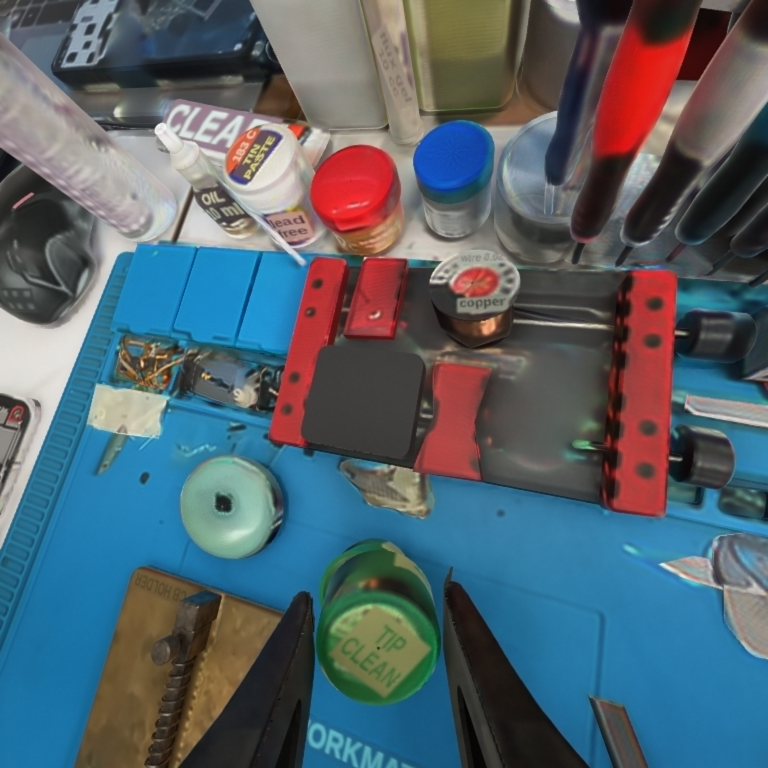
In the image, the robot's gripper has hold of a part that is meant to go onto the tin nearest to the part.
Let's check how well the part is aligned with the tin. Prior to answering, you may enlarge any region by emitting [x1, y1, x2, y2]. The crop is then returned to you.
[300, 490, 540, 730]
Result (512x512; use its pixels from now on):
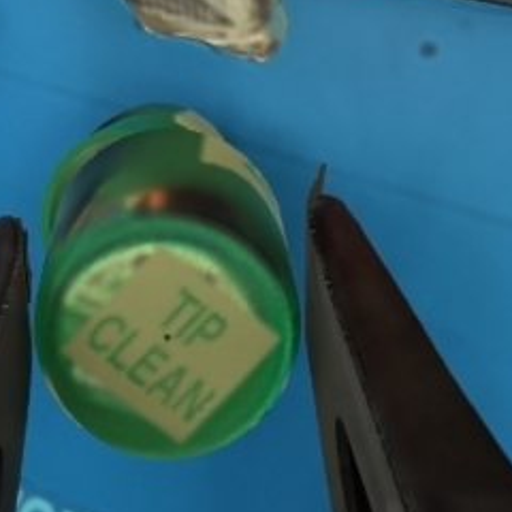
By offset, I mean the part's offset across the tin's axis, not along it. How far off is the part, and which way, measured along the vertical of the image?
2 mm toward the top
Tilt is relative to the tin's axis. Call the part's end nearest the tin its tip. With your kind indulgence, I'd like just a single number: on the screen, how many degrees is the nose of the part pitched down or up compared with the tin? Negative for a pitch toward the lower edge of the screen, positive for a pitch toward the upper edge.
+15.1°
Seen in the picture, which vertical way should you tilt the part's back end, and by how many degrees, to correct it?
Up, 15.1°
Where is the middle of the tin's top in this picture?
(122, 224)
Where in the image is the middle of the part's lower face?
(168, 242)
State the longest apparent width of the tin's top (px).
198 px
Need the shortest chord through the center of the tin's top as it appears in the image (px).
167 px
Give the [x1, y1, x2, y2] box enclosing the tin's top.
[40, 129, 208, 326]
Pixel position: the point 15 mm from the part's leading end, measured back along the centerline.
(167, 324)
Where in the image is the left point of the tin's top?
(39, 218)
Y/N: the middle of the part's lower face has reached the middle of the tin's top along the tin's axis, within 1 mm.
no
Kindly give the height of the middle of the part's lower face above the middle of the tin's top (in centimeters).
1.4 cm
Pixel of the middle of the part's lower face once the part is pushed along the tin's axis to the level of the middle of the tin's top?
(193, 211)
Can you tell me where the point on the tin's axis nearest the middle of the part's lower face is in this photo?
(88, 256)
